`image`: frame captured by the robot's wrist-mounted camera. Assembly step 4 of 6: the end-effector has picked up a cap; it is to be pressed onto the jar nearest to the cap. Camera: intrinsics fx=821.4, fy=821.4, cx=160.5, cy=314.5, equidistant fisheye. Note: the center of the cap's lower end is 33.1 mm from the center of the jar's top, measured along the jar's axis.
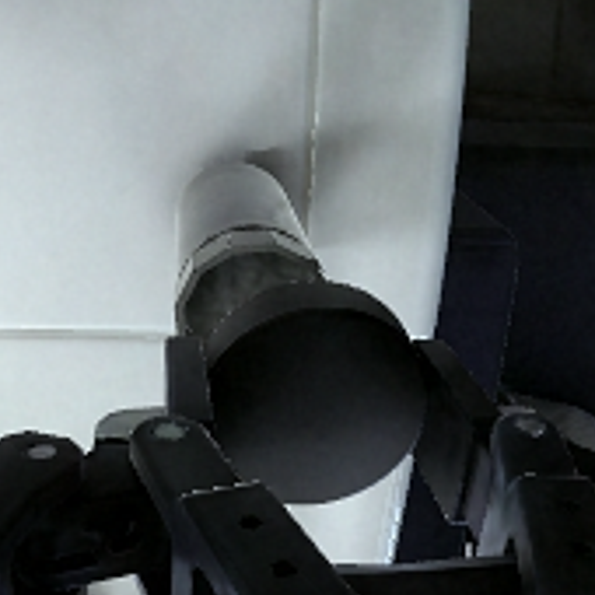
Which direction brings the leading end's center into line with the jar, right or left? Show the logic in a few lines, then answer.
Leading end at (306, 381), jar at (256, 321)
Gap along the axis ≈ 33.1 mm
Pushed straight on, it lands at (286, 316)
Its miss has a component of 30.1 px right
Scale that way ≈ 4.18 px/mm
Offset = 30.1 / 4.18 = 7.2 mm
=> left
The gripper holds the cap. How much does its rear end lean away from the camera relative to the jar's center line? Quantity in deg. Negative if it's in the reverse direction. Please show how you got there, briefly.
If it were straight, the cap would be seen about 29° from end-on
It's seen about 33° from end-on
Its rear end leans 33 - 29 = 4° away from the camera, so its leading end points towards the camera
=> 4
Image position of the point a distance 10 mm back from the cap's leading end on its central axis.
(314, 408)
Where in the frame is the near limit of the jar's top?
(235, 244)
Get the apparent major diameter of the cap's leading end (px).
221 px
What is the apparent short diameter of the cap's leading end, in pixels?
187 px
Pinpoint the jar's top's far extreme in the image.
(275, 391)
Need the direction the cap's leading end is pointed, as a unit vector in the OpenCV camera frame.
[0.00, -0.46, 0.89]
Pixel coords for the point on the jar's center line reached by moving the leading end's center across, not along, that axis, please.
(271, 386)
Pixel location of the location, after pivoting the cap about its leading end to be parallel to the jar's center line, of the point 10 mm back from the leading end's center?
(313, 405)
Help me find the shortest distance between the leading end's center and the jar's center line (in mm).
7.3 mm
